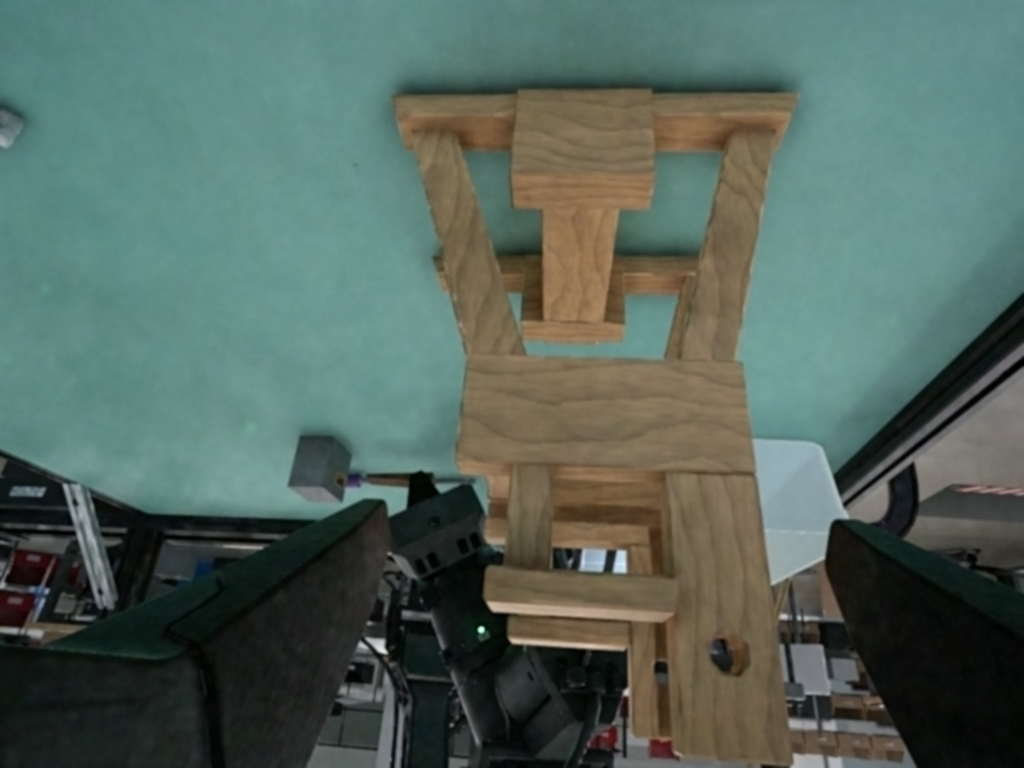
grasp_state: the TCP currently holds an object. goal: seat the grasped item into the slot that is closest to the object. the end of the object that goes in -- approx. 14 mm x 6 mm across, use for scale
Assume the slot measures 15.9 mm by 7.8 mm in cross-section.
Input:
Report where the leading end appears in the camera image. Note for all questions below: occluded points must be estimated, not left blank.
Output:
(368, 479)

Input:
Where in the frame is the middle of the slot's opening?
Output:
(340, 480)

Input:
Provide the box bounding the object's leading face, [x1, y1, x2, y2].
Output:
[365, 473, 371, 485]

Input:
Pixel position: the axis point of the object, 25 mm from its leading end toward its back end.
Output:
(398, 480)

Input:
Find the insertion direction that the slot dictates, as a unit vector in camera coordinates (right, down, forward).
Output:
[-0.99, 0.00, 0.13]

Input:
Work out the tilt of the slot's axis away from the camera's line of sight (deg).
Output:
67

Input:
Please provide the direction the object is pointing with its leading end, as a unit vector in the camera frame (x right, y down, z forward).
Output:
[-0.99, -0.01, 0.12]

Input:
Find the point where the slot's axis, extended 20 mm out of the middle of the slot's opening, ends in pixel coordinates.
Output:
(364, 481)

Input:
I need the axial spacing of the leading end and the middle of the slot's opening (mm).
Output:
22.0

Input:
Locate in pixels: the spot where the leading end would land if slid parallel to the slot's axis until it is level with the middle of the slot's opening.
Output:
(342, 478)

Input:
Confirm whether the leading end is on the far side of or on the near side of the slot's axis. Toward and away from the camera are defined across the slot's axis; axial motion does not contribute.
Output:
Far side

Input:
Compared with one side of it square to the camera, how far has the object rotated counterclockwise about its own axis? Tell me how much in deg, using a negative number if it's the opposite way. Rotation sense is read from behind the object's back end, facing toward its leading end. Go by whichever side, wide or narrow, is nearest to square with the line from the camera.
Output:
-27

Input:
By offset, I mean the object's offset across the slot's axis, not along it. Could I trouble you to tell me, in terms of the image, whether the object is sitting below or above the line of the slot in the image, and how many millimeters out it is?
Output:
Above, 1.7 mm

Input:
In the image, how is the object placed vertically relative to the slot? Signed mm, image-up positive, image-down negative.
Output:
+1.7 mm
